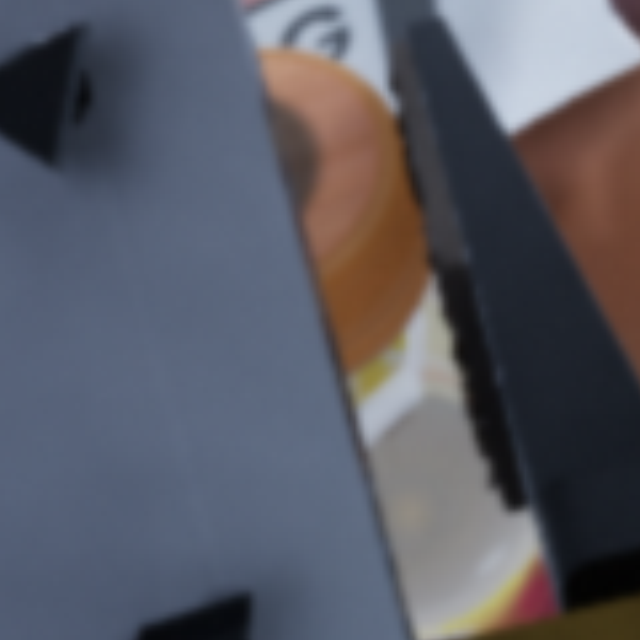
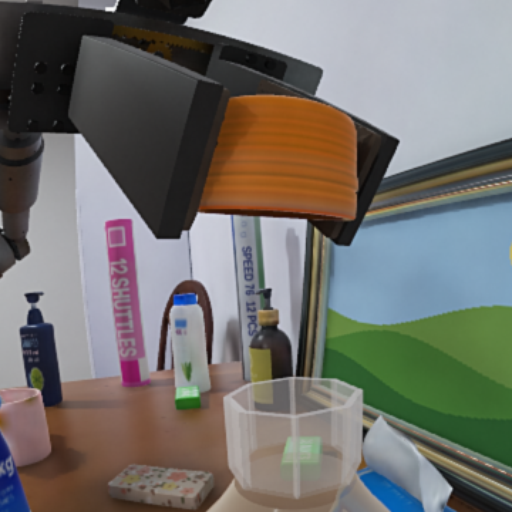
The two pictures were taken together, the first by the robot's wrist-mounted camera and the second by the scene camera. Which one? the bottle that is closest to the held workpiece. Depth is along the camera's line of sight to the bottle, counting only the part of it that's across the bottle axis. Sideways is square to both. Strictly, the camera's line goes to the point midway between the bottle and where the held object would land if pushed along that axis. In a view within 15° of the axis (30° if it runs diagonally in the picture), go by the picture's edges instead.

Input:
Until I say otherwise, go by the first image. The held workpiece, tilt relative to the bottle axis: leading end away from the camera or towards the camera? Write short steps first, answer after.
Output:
Leading end at (290, 260)
10 mm back along its center line: (267, 213)
If it were straight, that would be at (274, 226)
The difference has a component of 14.8 px away from the camera
At about 8.99 px/mm, that's 14.8 / 8.99 = 1.6 mm
Its upper end leans asin(1.6 / 10) = 9° that way, so its leading end points towards the camera
=> Towards

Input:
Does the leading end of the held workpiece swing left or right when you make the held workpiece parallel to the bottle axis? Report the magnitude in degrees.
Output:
0 deg

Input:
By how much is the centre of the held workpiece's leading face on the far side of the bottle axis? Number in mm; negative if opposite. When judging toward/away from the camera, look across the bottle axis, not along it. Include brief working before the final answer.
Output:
The first image: leading end at (290, 260), bottle at (324, 329)
The second image: leading end at (270, 214), bottle at (293, 394)
Let g be the gap along the axis, d the offset away from the first image's camera, and s the offset to the right in the first image
s ≈ -0.1 mm
In the first image it looks 8.3 mm out along the axis: 0.33 g + 0.94 d = 8.3
In the second image it looks 33.0 mm out along the axis: 0.96 g - 0.18 d - 0.22 s = 33.0
Solving: g = 33.8 mm, d = -3.0 mm
=> -3.0

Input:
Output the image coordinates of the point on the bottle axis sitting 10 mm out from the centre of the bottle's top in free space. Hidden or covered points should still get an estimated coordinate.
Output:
(313, 305)

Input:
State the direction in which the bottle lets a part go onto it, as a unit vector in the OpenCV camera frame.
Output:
[0.11, 0.35, 0.93]

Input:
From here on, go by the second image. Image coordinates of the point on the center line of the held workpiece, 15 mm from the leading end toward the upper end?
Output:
(273, 136)

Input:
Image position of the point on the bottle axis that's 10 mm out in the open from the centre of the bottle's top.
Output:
(290, 341)

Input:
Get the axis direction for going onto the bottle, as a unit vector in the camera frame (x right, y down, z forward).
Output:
[0.08, 0.99, 0.13]

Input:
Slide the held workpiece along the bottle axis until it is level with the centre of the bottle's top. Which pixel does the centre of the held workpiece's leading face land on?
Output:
(281, 391)

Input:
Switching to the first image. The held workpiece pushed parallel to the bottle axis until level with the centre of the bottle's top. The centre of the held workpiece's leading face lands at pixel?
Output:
(332, 349)

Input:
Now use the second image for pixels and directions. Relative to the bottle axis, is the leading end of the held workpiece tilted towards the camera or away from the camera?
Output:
Away
